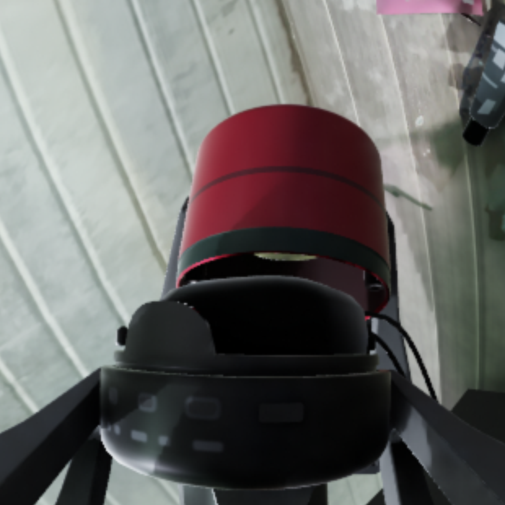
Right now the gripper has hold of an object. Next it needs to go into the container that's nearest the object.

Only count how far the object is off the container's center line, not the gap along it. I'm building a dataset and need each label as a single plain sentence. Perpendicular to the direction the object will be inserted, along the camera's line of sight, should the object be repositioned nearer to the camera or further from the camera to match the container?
It should be repositioned further from the camera.

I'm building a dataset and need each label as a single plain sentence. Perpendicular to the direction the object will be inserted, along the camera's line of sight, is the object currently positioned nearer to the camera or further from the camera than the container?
It is positioned nearer to the camera.

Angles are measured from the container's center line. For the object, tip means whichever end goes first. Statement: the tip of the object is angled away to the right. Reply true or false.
false

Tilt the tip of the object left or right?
Right

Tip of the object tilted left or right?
Left

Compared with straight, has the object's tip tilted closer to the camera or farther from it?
Closer to the camera.

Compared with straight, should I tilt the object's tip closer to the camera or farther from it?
Farther from the camera.

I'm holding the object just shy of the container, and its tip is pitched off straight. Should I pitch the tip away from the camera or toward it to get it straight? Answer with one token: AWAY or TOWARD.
AWAY

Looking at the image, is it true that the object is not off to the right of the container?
Yes

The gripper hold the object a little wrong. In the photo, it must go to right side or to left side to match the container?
Right side

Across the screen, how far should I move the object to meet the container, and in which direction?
5 mm to the right
